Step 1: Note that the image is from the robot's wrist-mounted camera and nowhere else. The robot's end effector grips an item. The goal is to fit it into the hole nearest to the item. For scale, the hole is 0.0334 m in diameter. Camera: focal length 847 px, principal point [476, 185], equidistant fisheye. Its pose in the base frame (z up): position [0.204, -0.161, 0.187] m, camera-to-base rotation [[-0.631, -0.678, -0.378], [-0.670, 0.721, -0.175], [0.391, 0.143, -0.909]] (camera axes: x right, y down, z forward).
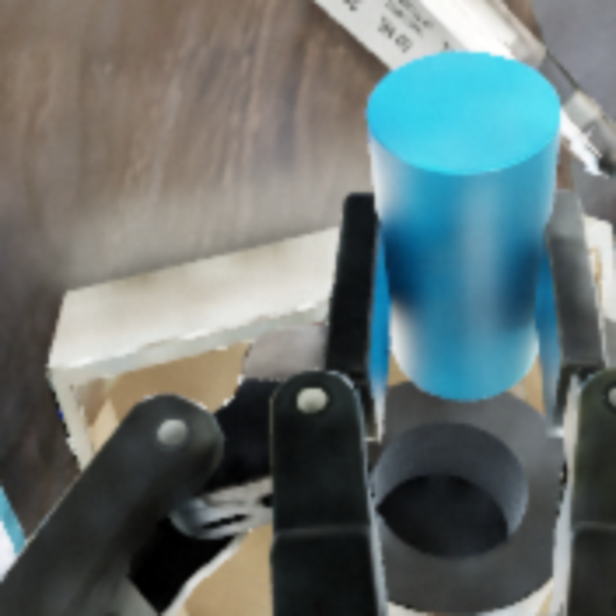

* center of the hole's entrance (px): [450, 487]
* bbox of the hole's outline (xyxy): [373, 421, 527, 557]
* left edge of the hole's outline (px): [374, 471]
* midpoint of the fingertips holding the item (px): [464, 227]
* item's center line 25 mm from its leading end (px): [465, 258]
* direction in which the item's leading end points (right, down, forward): [0.00, 0.72, 0.69]
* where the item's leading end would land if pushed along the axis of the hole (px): [451, 416]
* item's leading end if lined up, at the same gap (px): [465, 417]

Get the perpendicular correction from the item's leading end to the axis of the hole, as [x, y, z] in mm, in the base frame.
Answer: [-3.5, 11.2, 13.9]

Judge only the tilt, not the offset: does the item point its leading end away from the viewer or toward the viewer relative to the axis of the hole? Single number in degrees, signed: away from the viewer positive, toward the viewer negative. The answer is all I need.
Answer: 2

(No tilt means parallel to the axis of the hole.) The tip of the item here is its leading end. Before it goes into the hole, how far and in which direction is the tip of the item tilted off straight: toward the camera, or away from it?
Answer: 2° away from the camera

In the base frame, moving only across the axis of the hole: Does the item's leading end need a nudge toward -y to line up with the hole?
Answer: no

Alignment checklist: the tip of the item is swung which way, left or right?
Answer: right

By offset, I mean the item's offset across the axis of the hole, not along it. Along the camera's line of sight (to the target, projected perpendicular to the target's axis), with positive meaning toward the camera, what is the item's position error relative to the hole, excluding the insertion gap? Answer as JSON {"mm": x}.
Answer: {"mm": -17.9}

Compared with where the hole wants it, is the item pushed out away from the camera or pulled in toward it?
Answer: Pushed out

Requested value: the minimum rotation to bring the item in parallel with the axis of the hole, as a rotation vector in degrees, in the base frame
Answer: [2, -3, -5]

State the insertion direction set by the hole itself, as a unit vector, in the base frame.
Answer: [-0.67, 0.49, -0.56]
